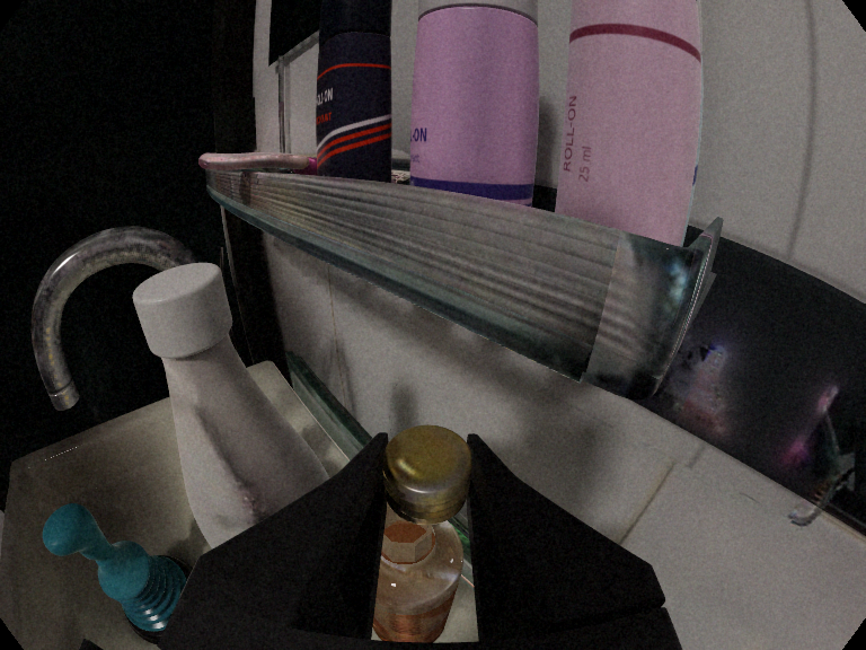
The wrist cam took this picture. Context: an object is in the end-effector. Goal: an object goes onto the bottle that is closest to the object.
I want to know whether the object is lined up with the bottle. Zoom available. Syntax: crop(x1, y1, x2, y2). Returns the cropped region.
crop(340, 380, 520, 560)
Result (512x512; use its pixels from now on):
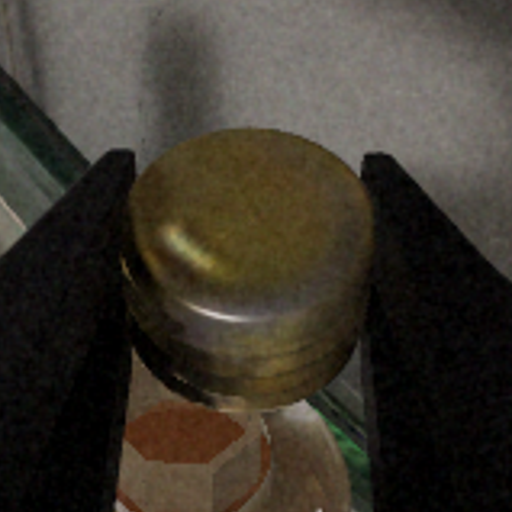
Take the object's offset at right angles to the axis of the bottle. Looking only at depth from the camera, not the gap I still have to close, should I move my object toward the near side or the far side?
Toward the near side.
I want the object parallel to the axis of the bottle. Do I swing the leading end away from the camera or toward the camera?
toward
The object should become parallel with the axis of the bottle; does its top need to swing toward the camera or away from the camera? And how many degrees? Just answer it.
away, 4.5°
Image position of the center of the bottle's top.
[179, 403]
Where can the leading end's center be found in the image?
[243, 308]
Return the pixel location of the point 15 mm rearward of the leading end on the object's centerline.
[247, 233]
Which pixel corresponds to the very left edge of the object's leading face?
[124, 308]
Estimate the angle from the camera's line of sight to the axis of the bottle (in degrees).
29.7°
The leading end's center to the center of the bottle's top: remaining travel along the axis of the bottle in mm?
17 mm
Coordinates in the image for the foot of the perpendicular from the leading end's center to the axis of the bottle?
[174, 326]
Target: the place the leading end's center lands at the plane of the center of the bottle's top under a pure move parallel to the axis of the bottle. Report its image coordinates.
[242, 386]
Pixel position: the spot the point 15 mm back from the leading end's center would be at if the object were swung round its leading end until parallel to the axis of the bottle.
[245, 224]
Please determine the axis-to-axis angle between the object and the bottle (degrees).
4.6°
